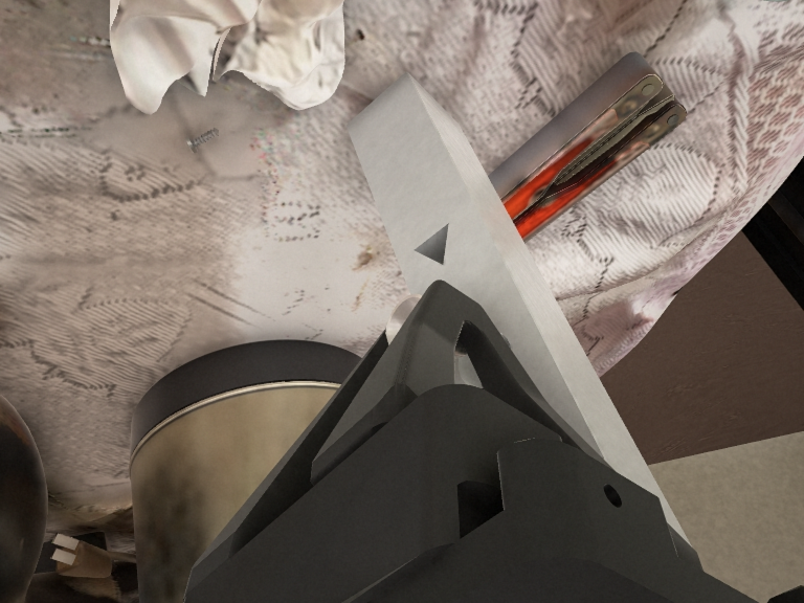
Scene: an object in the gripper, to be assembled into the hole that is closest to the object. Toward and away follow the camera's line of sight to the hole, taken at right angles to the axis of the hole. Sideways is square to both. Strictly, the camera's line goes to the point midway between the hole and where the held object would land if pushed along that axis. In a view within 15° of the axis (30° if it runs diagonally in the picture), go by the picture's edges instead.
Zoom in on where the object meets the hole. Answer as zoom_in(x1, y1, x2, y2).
zoom_in(420, 300, 550, 430)
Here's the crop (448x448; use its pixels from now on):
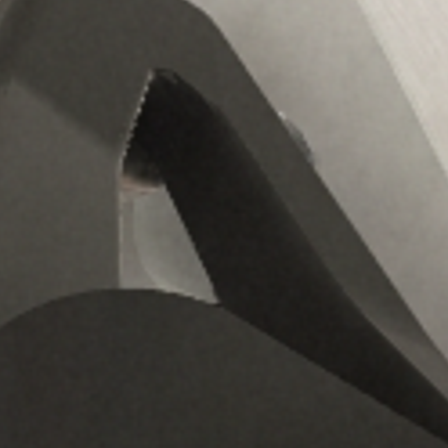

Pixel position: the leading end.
(148, 161)

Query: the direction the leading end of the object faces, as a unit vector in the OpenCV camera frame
[0.73, 0.30, 0.61]

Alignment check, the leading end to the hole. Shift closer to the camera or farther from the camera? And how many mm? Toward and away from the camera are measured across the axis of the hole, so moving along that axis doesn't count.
1.5 mm farther

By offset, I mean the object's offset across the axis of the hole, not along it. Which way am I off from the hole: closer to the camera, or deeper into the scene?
Closer to the camera.

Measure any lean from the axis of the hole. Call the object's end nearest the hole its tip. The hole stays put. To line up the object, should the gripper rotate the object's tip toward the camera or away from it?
Rotate the tip 7° away from the camera.

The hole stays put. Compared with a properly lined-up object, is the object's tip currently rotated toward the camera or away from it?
The tip is rotated 7° toward the camera.

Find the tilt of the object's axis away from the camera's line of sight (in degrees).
47

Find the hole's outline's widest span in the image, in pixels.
213

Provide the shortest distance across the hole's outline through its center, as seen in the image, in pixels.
171

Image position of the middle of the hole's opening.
(222, 201)

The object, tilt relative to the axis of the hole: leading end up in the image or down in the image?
up

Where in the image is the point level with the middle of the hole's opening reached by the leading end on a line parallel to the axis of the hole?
(234, 213)

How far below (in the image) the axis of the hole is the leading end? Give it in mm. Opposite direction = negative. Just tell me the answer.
0.3
